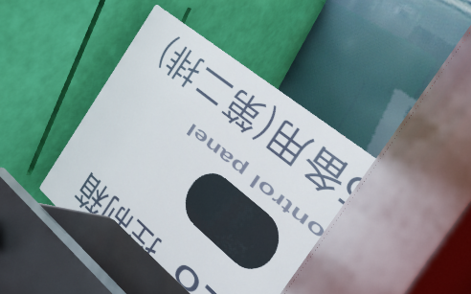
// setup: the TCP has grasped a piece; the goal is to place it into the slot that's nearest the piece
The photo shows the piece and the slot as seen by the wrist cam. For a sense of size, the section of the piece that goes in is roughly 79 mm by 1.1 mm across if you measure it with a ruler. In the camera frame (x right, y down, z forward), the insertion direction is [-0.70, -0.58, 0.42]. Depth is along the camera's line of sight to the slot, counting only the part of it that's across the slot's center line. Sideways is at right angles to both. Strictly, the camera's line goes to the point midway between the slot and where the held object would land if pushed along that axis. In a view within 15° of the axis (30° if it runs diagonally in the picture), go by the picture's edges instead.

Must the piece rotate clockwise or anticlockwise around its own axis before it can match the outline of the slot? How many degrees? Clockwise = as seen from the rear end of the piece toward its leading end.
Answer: Anticlockwise, 11.8 deg
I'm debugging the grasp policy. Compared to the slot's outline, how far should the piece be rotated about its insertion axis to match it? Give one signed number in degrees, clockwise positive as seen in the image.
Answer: -11.8°
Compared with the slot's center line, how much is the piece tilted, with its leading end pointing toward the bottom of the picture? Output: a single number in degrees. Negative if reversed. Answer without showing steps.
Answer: 0.8
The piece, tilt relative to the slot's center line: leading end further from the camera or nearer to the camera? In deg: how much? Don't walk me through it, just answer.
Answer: Further, 1.1 deg
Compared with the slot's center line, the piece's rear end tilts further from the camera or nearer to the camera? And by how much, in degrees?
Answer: Nearer, 1.1 deg
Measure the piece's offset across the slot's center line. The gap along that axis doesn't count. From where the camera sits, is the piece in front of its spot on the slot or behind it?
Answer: behind
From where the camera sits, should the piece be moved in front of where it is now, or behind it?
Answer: in front
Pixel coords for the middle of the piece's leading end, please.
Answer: (96, 98)
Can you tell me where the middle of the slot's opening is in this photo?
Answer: (67, 82)
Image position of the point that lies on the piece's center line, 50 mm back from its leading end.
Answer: (183, 174)
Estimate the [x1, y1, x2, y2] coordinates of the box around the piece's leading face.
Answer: [40, 3, 156, 187]
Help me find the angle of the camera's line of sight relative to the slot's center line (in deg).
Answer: 43.2 deg
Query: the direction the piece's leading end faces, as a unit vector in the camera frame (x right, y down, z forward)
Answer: [-0.71, -0.56, 0.43]
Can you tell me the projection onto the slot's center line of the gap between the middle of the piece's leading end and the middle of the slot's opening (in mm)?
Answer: 10.0 mm
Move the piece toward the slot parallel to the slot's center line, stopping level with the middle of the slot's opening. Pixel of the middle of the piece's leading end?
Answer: (81, 84)
